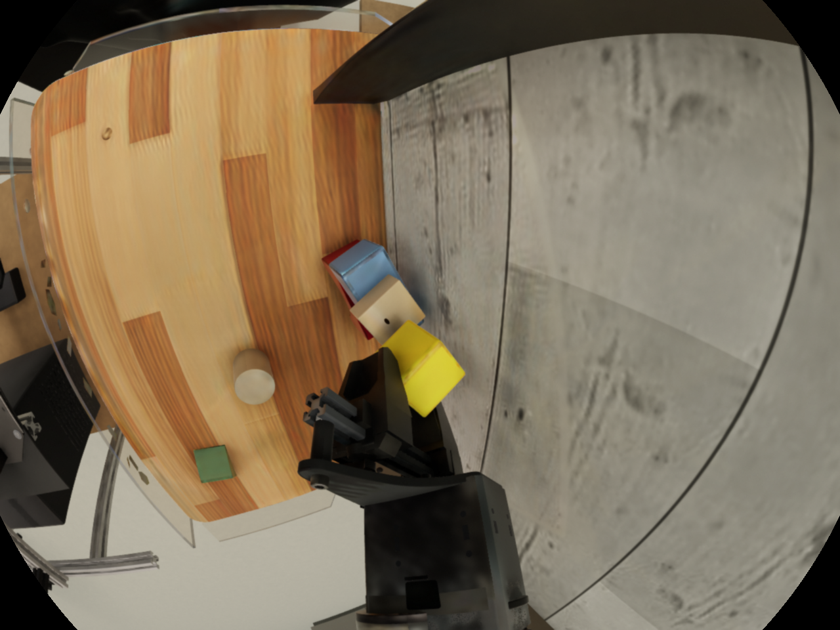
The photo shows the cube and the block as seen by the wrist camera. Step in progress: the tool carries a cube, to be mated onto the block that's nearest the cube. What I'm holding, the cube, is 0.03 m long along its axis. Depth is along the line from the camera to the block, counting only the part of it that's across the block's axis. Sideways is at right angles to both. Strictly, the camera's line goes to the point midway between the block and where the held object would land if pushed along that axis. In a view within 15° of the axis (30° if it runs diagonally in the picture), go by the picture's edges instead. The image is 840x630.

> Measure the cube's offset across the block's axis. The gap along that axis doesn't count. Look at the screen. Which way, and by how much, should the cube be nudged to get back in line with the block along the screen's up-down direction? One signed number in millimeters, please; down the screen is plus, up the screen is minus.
-12 mm
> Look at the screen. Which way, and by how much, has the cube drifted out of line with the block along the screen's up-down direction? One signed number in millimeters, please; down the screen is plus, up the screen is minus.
+12 mm
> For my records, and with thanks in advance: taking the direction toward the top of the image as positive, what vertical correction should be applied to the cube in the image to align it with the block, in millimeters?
+12 mm
